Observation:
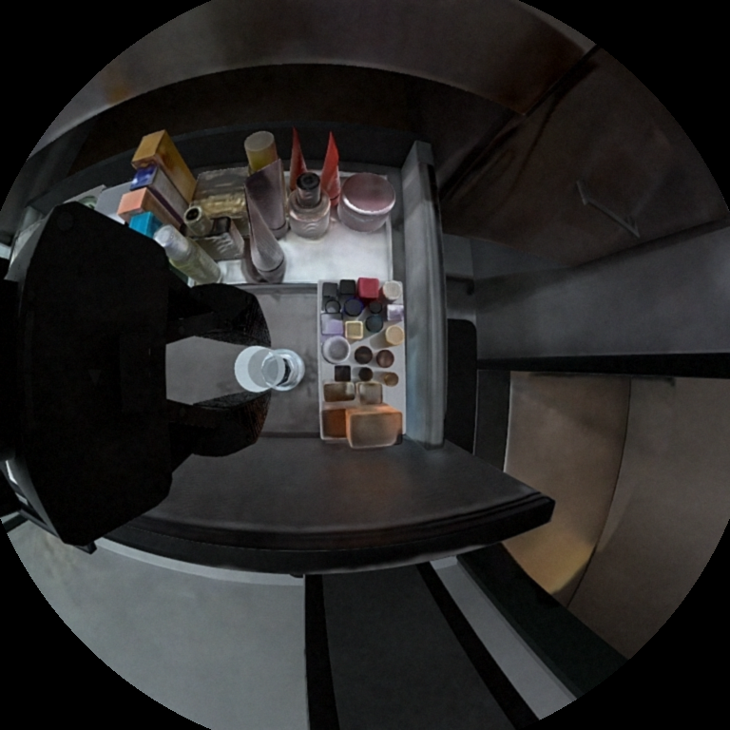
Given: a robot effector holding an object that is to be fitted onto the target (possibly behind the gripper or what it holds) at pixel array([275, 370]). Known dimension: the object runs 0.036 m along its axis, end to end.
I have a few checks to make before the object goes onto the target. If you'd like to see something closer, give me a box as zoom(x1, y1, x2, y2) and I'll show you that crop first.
zoom(220, 340, 320, 440)
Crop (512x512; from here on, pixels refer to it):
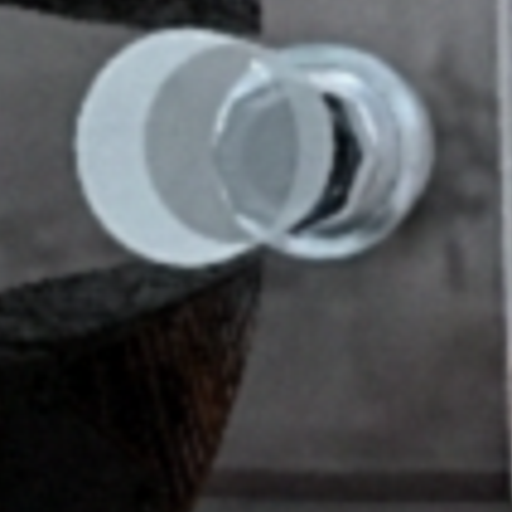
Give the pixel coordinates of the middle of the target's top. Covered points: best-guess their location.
(286, 156)
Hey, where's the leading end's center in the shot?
(237, 143)
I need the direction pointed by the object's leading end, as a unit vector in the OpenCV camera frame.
[-0.16, 0.00, 0.99]
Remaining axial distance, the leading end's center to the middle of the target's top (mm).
Can't tell exactly from nearly end-on: about 0 to 24 mm. A look from the side would help.
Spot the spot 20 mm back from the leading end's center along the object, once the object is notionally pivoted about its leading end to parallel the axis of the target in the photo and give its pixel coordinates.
(211, 146)
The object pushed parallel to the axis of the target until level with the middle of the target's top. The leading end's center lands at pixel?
(250, 142)
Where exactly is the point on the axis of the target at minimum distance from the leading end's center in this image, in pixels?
(274, 158)
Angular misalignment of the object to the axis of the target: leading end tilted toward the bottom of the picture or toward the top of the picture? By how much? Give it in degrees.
0°
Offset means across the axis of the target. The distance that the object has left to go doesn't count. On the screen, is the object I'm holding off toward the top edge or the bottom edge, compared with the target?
top
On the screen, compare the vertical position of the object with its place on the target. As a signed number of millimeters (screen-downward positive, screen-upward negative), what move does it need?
+2.3 mm
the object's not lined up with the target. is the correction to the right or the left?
to the right
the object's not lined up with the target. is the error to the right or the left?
to the left
